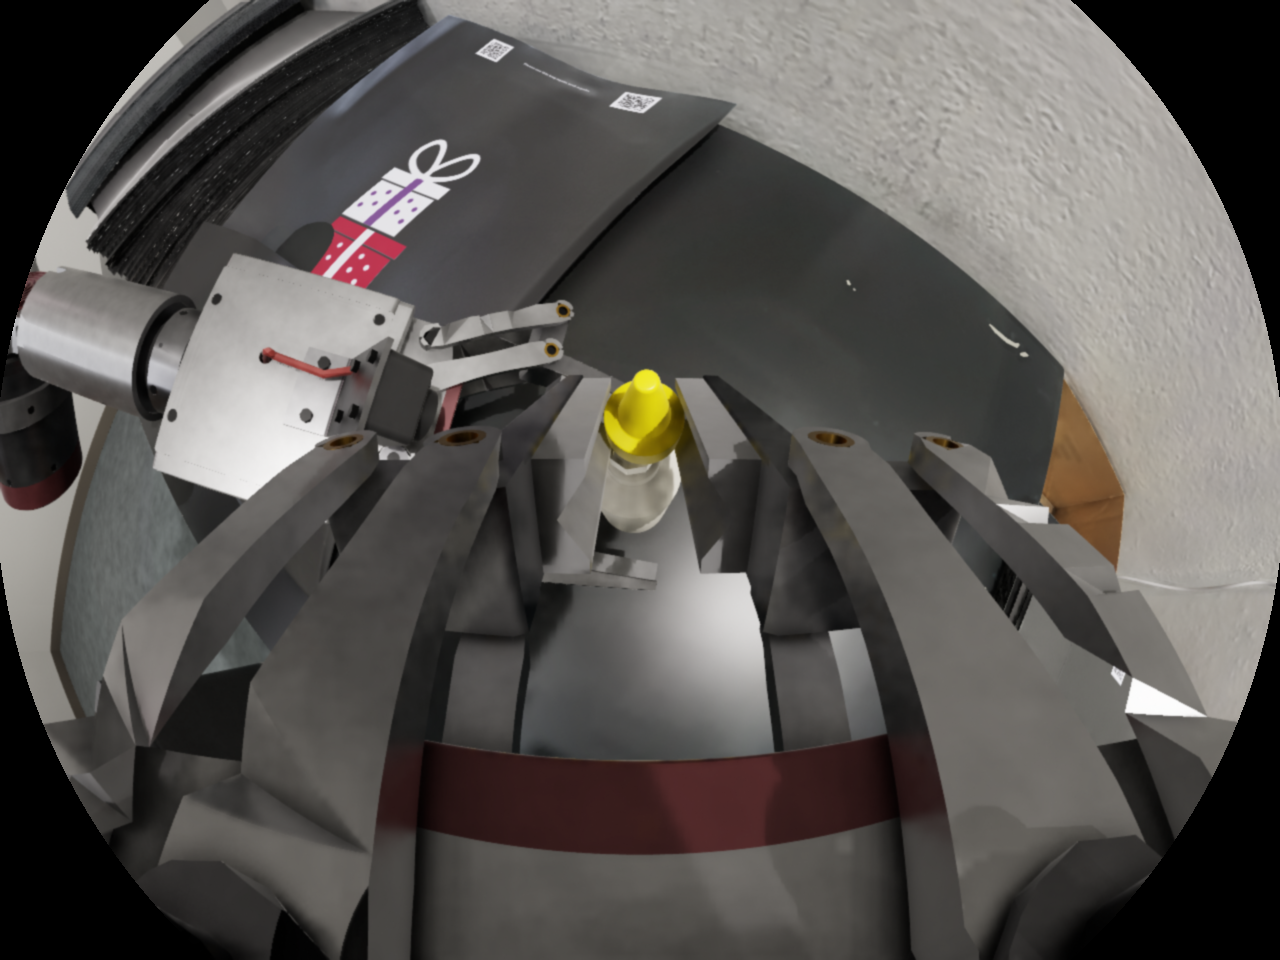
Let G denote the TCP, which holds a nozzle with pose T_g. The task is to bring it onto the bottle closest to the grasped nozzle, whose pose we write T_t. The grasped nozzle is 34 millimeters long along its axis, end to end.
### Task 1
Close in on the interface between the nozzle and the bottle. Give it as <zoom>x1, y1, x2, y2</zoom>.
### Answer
<zoom>570, 350, 730, 510</zoom>
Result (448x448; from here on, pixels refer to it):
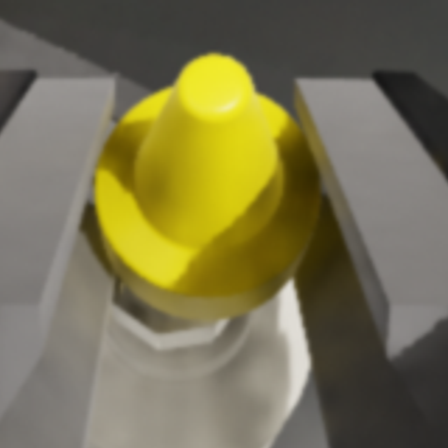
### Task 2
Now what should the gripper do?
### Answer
Move the nozzle 3 mm left and 2 mm toward the camera. Then guide it straight on.
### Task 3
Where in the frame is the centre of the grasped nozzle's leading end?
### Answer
(205, 220)
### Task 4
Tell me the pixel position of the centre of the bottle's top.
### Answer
(174, 261)
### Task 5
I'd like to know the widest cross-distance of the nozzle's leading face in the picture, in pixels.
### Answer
208 px
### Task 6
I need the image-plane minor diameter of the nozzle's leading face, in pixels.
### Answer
198 px
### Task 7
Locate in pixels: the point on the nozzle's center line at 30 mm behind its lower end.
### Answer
(213, 105)
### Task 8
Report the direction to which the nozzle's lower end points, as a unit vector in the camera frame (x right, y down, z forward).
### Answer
[-0.01, 0.17, 0.99]
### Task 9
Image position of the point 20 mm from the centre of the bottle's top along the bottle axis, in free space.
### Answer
(173, 202)
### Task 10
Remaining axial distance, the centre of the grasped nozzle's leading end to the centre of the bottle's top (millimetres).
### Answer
Hard to tell when looking along the axis: about 4 to 18 mm. A look from the side would help.
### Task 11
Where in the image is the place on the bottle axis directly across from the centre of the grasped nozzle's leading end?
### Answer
(174, 238)
